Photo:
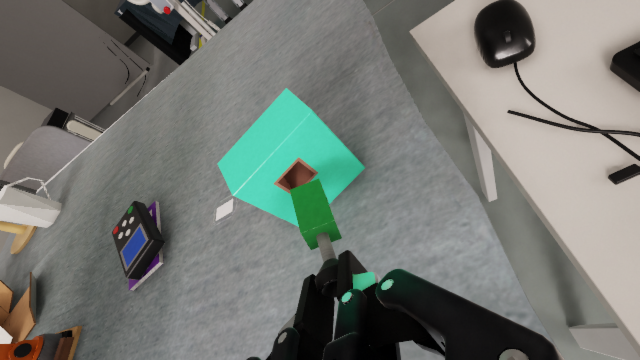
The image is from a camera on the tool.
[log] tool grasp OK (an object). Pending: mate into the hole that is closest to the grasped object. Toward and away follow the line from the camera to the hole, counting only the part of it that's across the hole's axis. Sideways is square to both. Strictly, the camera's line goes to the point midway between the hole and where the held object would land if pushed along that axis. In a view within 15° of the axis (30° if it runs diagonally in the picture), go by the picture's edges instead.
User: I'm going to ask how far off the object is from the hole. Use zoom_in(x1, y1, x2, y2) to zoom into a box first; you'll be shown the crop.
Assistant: zoom_in(200, 120, 390, 310)
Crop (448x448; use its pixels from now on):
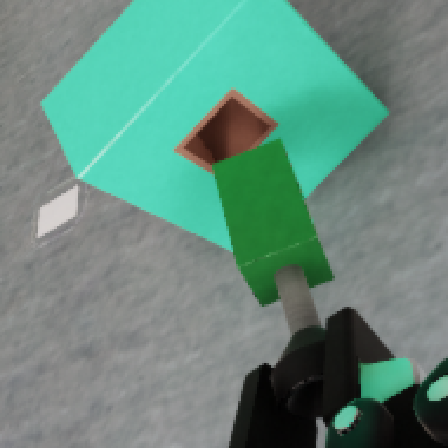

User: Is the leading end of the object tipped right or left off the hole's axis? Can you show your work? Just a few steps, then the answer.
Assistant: Leading end at [256, 173]
50 mm back along its center line: [300, 312]
If it were straight, that would be at [347, 291]
The difference has a component of 49.9 px left
At about 3.92 px/mm, that's 49.9 / 3.92 = 12.7 mm
Its back end leans asin(12.7 / 50) = 15° that way, so its leading end points right
Final answer: Right

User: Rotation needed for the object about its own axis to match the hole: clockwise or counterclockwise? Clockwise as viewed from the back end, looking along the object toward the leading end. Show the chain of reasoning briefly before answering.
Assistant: Across its leading end, its midline runs from [223, 186] to [289, 160]
Matched to the hole, that would run from [229, 192] to [284, 153]
So it's rolled about 20° clockwise
Final answer: Counterclockwise

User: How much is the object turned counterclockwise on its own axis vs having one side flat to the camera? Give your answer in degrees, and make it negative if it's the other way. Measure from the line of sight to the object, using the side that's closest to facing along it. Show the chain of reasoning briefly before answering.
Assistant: Across its leading end, its midline runs from [223, 186] to [289, 160]
Square to the camera, that would run from [222, 184] to [290, 162]
So it's rolled about 5° counterclockwise
Final answer: +5

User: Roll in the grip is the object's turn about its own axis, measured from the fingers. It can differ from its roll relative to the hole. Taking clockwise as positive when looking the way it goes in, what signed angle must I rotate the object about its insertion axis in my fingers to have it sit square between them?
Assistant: -20°

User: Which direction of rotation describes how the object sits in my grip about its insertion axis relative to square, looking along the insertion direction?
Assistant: Clockwise

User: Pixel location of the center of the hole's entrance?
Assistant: [228, 136]

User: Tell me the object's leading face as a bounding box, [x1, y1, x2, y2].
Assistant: [211, 137, 298, 206]

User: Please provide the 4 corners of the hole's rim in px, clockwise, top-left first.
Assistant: [231, 96], [270, 126], [225, 173], [182, 147]

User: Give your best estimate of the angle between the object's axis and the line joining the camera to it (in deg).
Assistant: 48 deg

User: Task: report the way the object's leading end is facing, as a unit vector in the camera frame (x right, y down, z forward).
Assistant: [-0.25, -0.67, 0.70]

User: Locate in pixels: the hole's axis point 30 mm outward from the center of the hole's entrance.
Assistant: [272, 193]

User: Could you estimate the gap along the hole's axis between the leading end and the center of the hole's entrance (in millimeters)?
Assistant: 21.4 mm

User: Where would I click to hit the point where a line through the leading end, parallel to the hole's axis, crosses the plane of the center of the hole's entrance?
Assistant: [226, 133]

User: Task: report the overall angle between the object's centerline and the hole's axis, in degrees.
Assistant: 15 deg
